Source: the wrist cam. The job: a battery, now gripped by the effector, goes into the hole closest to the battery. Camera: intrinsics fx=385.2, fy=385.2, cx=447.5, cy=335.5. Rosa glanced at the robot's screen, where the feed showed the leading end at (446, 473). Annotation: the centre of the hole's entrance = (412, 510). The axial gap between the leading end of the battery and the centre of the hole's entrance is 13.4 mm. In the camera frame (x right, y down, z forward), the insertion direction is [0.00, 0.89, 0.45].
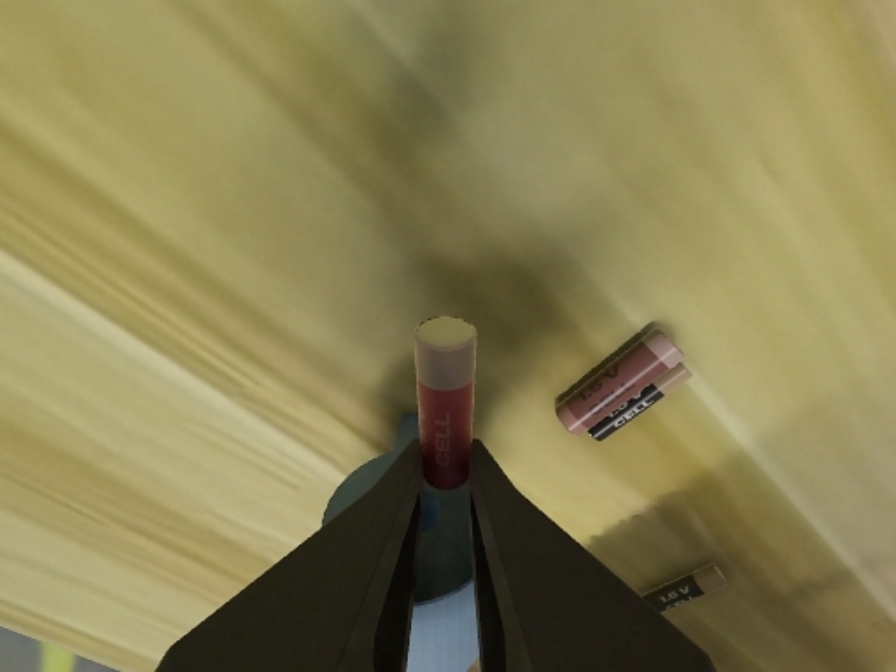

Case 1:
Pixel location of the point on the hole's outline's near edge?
(412, 535)
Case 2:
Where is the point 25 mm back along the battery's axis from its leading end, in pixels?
(445, 412)
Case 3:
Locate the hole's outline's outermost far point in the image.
(413, 488)
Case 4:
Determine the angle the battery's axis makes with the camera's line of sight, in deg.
37
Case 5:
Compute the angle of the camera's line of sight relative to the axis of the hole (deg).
39
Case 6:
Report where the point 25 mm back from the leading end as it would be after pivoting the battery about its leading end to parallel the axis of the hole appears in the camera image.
(445, 405)
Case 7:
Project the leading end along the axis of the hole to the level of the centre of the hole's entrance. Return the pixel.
(446, 504)
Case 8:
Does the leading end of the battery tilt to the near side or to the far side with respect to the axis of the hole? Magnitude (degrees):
6° to the far side
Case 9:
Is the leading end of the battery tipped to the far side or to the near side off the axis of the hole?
Far side
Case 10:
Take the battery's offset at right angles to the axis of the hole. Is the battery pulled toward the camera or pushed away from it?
pushed
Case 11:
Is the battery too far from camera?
Yes
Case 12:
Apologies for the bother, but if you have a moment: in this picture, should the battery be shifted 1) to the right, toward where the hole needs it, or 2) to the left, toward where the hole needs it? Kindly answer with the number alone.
2
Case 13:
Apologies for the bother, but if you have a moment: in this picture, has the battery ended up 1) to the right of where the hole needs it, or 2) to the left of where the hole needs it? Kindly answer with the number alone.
1
